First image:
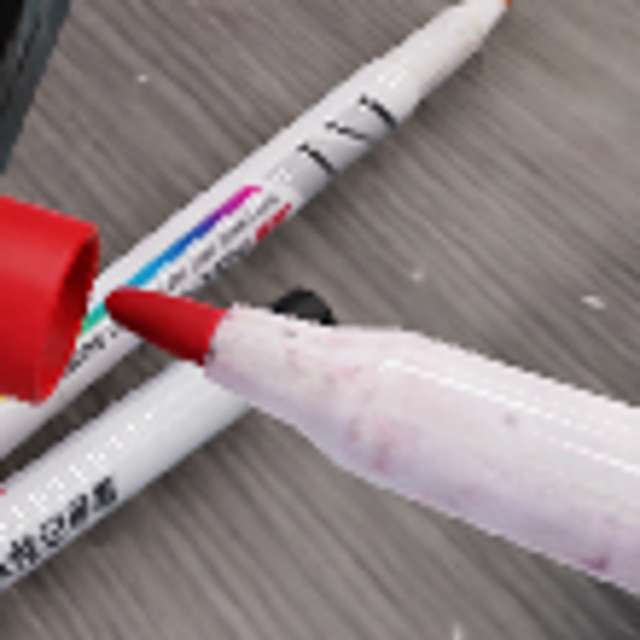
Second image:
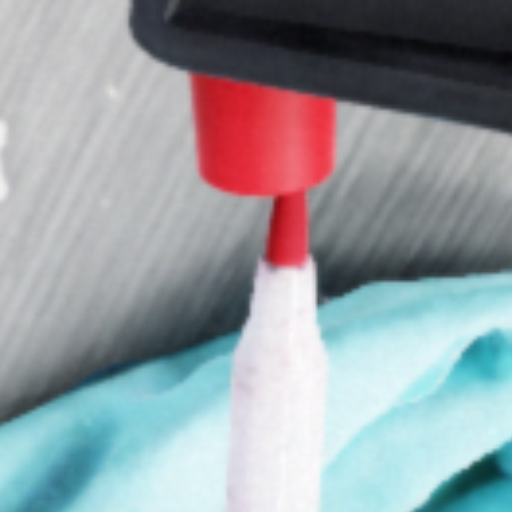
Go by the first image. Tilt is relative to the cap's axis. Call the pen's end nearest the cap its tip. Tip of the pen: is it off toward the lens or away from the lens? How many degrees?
Away from the lens, 8°
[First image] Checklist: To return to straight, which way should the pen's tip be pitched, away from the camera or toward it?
The tip should be pitched 8° toward the camera.
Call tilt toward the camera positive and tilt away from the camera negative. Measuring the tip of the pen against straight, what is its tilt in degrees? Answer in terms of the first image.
-8°
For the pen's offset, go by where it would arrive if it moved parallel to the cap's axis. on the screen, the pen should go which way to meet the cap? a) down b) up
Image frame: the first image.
a
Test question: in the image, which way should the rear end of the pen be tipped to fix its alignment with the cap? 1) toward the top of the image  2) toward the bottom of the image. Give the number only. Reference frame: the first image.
1
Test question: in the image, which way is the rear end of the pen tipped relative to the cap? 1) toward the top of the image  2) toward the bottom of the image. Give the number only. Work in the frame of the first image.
2
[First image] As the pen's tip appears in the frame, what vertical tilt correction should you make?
Tip tilted down
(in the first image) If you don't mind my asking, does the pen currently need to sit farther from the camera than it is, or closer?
closer
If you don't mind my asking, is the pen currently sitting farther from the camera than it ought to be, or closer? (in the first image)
farther
